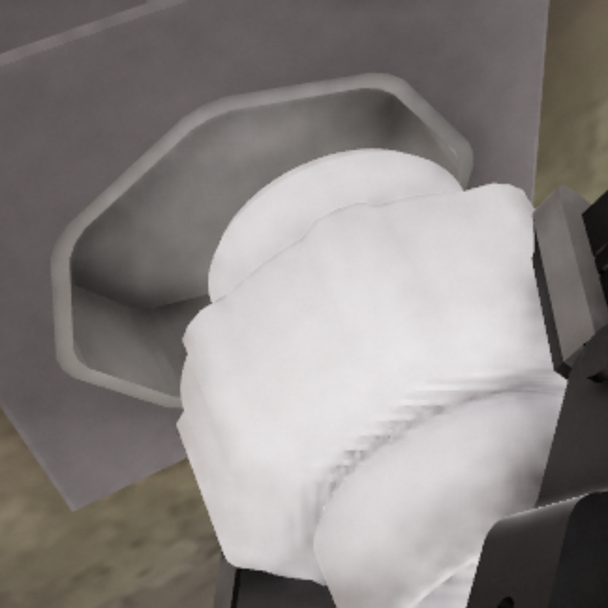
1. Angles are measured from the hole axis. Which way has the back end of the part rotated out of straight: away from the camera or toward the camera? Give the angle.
Toward the camera, 3°

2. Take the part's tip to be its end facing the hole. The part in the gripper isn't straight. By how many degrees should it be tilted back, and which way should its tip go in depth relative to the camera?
3°, tip toward the camera

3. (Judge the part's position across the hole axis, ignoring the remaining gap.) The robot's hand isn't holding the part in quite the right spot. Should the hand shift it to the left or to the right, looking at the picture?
It should shift it to the left.

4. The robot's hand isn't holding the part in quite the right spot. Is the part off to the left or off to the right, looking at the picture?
It's off to the right.

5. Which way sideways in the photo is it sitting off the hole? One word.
right

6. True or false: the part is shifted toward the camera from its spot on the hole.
True

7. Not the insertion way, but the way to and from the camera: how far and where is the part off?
3.3 mm too close to the camera

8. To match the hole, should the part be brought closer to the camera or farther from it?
Farther

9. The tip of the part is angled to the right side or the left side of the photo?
It is angled to the right side.

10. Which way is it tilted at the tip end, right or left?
right

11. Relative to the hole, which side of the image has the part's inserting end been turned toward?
Right
